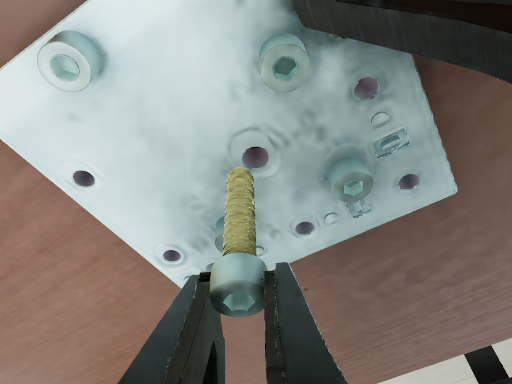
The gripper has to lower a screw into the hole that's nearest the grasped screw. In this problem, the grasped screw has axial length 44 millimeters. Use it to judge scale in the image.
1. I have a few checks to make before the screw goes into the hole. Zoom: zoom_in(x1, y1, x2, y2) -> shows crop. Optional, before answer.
zoom_in(190, 120, 320, 250)
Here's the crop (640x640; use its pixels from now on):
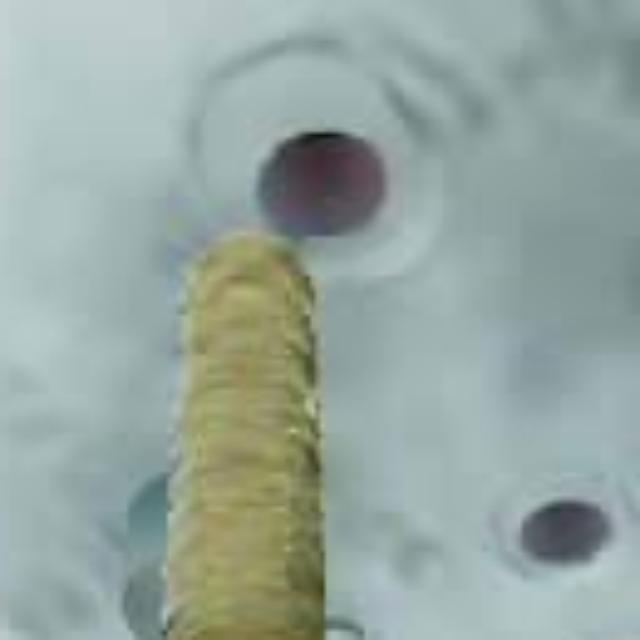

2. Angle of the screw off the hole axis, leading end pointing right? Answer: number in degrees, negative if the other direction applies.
1

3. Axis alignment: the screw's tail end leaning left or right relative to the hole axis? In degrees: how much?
left, 1 degree

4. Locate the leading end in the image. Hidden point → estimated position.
(249, 269)

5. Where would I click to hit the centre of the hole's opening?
(324, 187)

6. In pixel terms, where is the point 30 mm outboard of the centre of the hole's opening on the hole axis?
(348, 514)

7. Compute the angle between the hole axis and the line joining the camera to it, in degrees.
34 degrees

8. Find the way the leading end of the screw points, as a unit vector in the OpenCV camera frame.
[-0.03, -0.63, 0.78]

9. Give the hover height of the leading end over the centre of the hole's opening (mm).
9.5 mm
